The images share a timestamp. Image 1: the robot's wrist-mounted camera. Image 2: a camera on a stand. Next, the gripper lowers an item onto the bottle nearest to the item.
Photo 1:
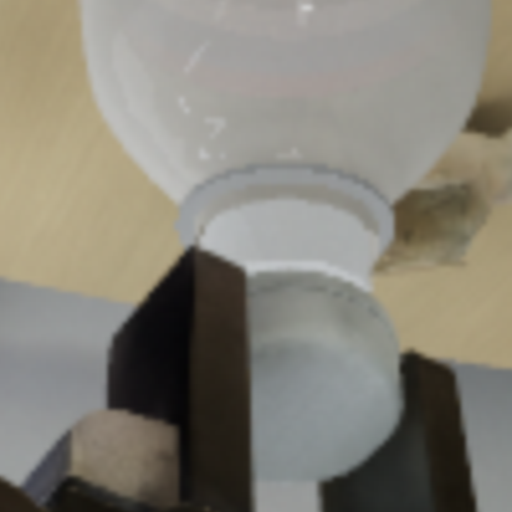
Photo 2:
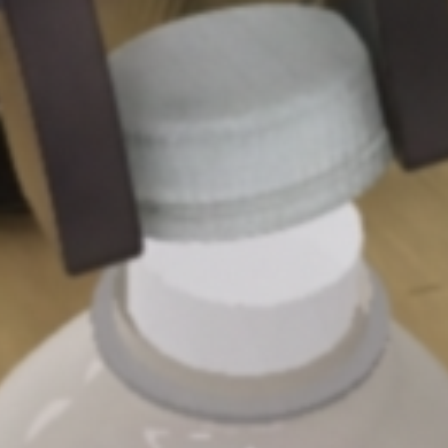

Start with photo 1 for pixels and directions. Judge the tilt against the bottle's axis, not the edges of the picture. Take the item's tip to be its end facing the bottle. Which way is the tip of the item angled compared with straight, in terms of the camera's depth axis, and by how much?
Away from the camera, 19°

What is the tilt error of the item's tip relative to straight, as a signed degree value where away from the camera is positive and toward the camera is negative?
+19°

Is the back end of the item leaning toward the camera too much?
Yes

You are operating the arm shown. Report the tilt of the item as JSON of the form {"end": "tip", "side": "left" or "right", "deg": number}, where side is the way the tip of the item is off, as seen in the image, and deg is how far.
{"end": "tip", "side": "left", "deg": 2}

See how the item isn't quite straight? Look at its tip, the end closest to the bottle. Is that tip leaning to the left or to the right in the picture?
Left

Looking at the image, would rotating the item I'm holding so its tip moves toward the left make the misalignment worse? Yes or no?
Yes
